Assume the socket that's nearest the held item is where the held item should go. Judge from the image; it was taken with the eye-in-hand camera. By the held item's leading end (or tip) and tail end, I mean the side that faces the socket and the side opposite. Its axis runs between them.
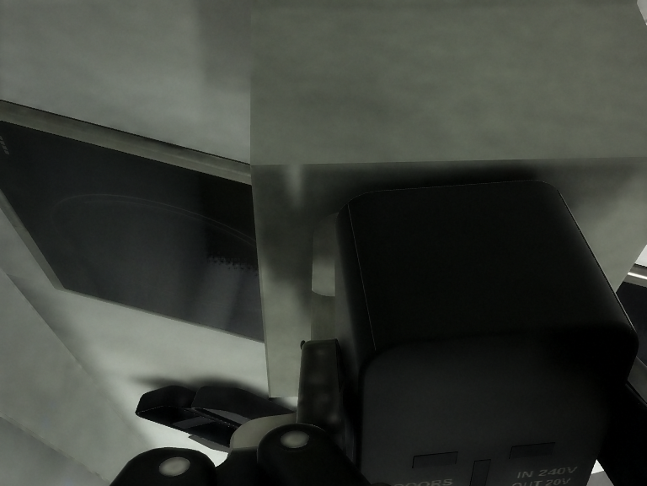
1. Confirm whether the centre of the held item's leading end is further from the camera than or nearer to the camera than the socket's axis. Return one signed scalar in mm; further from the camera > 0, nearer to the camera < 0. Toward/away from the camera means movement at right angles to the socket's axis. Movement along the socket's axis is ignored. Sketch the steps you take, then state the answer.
Leading end at (437, 314), socket at (406, 298)
Gap along the axis ≈ 13.3 mm
Pushed straight in, it lands at (429, 266)
Its miss has a component of 28.8 px nearer to the camera
Scale that way ≈ 2.09 px/mm
Offset = 28.8 / 2.09 = 13.8 mm
So: -13.8

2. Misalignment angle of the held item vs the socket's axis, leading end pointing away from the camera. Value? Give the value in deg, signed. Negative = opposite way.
14

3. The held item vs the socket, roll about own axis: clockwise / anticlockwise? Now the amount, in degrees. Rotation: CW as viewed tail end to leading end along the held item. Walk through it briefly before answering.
Across its leading end, its midline runs from (334, 322) to (538, 306)
Matched to the socket, that would run from (334, 321) to (537, 308)
So it's rolled about 1° anticlockwise
So: 1 degree anticlockwise

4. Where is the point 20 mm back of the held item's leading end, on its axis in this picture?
(456, 382)

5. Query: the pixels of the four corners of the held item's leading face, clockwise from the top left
(333, 191), (569, 175), (514, 406), (335, 422)

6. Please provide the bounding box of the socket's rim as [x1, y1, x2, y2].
[309, 204, 538, 367]

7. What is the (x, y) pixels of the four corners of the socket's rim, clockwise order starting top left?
(313, 210), (538, 204), (473, 362), (309, 367)

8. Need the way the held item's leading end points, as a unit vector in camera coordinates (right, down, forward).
[-0.10, -0.65, 0.75]

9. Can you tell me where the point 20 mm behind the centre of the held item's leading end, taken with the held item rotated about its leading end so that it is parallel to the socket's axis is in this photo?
(449, 395)
